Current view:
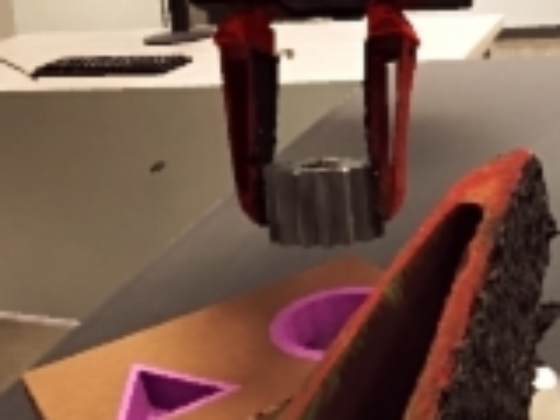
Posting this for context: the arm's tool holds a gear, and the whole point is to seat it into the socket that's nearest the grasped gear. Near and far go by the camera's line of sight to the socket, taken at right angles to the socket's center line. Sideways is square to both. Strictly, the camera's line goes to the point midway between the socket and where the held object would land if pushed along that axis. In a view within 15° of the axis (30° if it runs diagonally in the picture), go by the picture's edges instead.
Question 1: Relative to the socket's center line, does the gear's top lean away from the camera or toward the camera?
away
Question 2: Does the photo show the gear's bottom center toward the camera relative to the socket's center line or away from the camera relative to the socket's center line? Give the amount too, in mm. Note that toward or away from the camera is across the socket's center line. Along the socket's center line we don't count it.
Unclear from this view: probably between 6.0 mm toward and 6.0 mm away. I'd look again from closer, or from another side.
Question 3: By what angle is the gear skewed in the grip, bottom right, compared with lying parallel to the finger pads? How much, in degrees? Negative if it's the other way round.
-1
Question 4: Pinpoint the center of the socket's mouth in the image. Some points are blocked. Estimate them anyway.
(343, 320)
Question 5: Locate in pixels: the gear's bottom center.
(327, 236)
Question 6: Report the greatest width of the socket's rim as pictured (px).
121
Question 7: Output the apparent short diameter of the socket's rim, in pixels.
56
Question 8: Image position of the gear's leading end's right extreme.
(384, 232)
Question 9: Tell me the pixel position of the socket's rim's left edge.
(282, 329)
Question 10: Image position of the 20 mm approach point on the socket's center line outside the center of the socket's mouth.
(332, 270)
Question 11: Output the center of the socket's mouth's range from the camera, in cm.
33.9 cm
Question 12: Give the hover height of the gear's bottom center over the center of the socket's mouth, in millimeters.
33.3
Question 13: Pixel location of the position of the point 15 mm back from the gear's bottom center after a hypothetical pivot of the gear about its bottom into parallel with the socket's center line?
(320, 196)
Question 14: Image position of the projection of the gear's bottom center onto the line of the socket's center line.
(326, 236)
